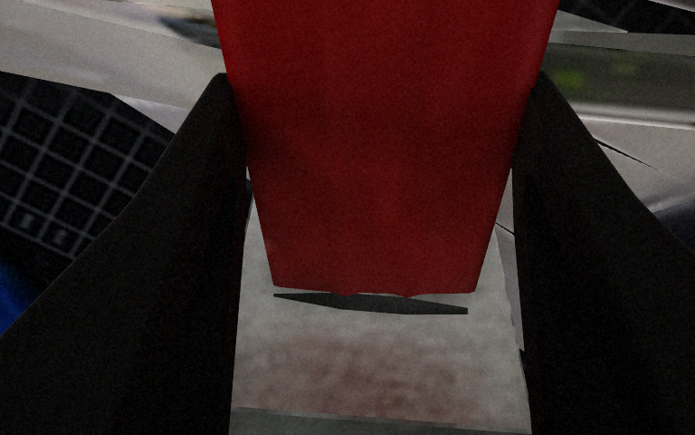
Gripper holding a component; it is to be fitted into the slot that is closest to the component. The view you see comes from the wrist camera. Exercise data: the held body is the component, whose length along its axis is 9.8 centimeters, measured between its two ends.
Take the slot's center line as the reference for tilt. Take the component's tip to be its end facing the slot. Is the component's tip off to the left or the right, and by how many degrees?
The right, 3°
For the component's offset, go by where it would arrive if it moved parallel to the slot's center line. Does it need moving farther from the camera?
Yes.
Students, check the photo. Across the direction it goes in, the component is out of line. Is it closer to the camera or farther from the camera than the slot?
Closer
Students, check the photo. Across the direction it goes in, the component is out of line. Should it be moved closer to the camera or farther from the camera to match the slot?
Farther
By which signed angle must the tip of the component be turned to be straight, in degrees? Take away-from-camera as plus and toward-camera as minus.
-25°
